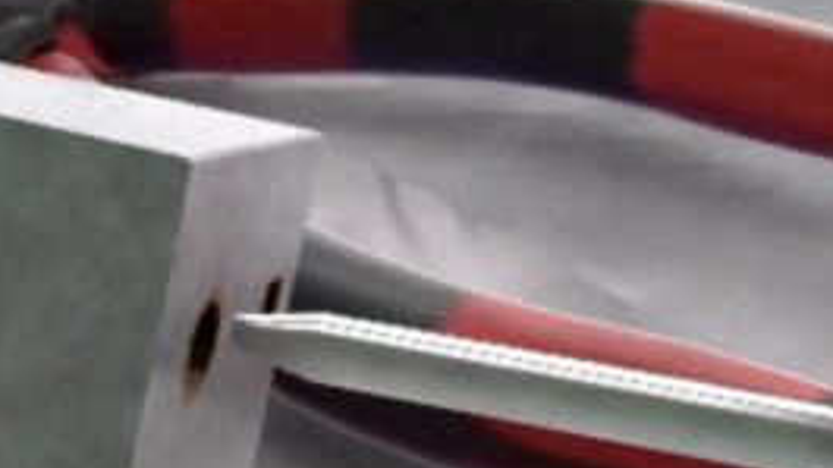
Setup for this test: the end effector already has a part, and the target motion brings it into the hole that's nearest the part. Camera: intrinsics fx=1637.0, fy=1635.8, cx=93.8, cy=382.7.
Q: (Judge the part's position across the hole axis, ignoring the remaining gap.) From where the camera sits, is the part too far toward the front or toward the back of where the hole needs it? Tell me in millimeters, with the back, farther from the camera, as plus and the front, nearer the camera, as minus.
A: -2.5 mm
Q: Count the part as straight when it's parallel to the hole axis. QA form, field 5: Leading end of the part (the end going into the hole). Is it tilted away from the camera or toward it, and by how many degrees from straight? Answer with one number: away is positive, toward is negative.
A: 3°
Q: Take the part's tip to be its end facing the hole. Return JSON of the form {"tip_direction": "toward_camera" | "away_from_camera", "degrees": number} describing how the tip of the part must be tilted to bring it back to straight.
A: {"tip_direction": "toward_camera", "degrees": 3}
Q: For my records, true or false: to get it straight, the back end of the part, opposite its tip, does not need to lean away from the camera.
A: False
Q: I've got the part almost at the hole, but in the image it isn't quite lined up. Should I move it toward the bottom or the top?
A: bottom
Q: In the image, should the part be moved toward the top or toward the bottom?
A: Bottom
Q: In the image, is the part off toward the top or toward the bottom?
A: Top
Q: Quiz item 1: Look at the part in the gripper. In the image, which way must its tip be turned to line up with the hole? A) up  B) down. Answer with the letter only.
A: A
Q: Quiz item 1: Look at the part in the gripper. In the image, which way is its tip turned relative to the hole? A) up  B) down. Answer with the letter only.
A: B
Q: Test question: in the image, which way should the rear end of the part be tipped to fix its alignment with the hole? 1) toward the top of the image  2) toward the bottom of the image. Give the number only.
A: 2
